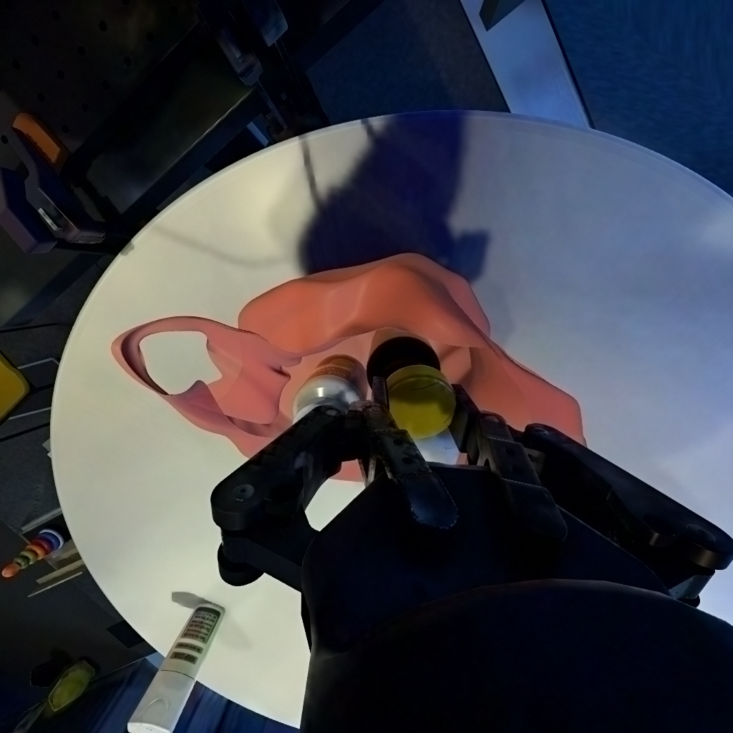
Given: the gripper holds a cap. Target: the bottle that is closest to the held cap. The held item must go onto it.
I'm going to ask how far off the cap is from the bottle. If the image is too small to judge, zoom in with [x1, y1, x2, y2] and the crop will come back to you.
[340, 330, 480, 470]
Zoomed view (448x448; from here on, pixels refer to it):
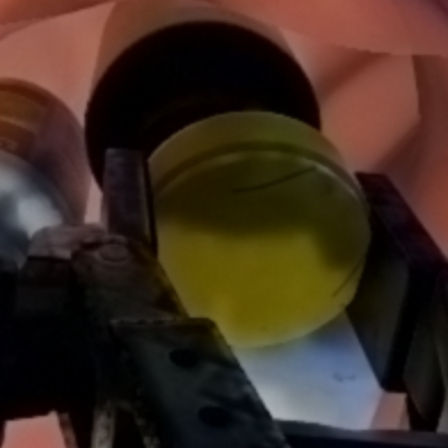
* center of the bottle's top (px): (209, 185)
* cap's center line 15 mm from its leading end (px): (253, 261)
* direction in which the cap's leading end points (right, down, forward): [0.03, -0.48, 0.88]
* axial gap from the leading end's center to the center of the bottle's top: 4.8 mm
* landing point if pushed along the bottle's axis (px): (240, 198)

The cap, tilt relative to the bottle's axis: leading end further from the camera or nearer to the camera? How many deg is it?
nearer, 11 degrees

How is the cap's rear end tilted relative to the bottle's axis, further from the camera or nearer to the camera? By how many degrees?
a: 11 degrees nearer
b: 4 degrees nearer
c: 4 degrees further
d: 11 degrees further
d

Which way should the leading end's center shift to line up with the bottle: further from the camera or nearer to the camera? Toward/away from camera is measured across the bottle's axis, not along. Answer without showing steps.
nearer

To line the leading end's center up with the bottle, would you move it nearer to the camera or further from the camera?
nearer

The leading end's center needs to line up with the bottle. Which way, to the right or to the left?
left

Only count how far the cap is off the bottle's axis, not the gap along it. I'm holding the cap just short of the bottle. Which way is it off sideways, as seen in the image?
Right.
